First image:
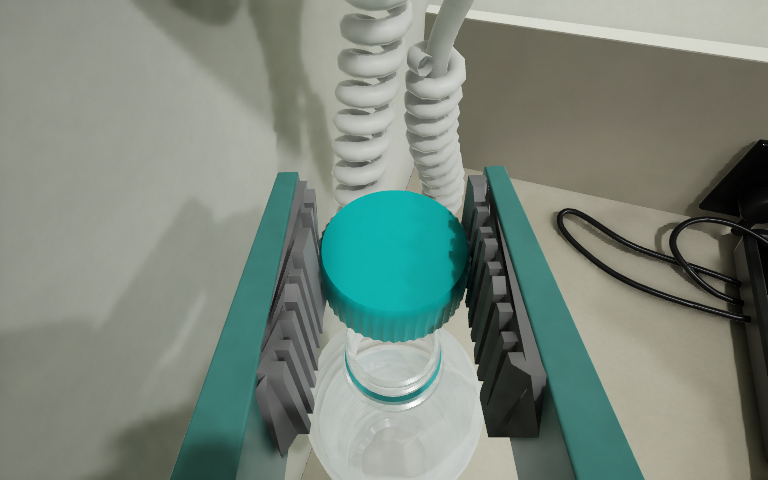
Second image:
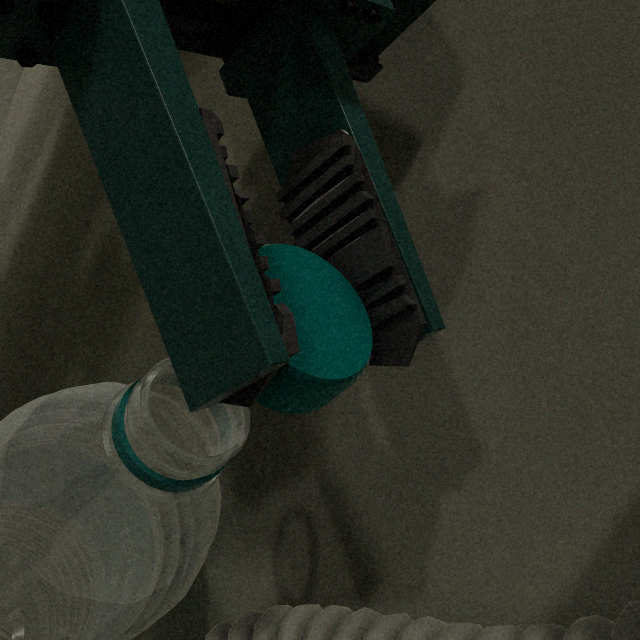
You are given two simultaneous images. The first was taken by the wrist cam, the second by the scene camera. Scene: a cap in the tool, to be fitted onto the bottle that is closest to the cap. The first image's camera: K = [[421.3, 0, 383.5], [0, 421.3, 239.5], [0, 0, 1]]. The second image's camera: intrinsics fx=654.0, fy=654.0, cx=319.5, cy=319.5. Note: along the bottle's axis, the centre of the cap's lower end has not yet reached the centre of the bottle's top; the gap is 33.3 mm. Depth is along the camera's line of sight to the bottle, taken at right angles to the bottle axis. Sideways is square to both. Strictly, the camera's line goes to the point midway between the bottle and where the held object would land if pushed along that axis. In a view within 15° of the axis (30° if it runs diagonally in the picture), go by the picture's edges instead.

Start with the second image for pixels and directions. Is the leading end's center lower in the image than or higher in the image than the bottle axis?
lower

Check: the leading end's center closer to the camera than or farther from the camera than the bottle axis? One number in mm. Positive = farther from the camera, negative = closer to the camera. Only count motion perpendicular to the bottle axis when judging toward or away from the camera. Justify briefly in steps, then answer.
The second image: leading end at (276, 340), bottle at (199, 405)
The first image: leading end at (394, 274), bottle at (392, 337)
Let g be the gap along the axis, d the offset away from the second image's camera, and s the offset downward in the second image
s ≈ 1.3 mm
In the second image it looks 19.4 mm out along the axis: 0.61 g + 0.79 d - 0.01 s = 19.4
In the first image it looks 0.5 mm across the axis (right is positive): -0.9 d - 0.44 s = 0.5
Solving: g = 33.4 mm, d = -1.2 mm
Answer: -1.2

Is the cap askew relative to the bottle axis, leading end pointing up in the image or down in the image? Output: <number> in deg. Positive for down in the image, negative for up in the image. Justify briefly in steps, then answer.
Leading end at (276, 340)
10 mm back along its center line: (304, 314)
If it were straight, that would be at (304, 313)
The difference has a component of 0.5 px down in the image
At about 5.34 px/mm, that's 0.5 / 5.34 = 0.1 mm
Its tail end leans asin(0.1 / 10) = 1° that way, so its leading end points up in the image
Answer: -1

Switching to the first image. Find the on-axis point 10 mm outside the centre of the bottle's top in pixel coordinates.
(392, 323)

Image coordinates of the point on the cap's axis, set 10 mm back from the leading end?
(394, 250)

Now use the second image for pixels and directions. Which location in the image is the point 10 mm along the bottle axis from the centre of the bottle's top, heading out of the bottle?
(219, 386)

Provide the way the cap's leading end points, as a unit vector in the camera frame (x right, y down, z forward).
[-0.57, 0.51, 0.64]

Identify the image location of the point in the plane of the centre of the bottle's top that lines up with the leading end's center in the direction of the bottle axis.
(200, 413)

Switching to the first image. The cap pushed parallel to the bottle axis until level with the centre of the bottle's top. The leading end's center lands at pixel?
(394, 332)
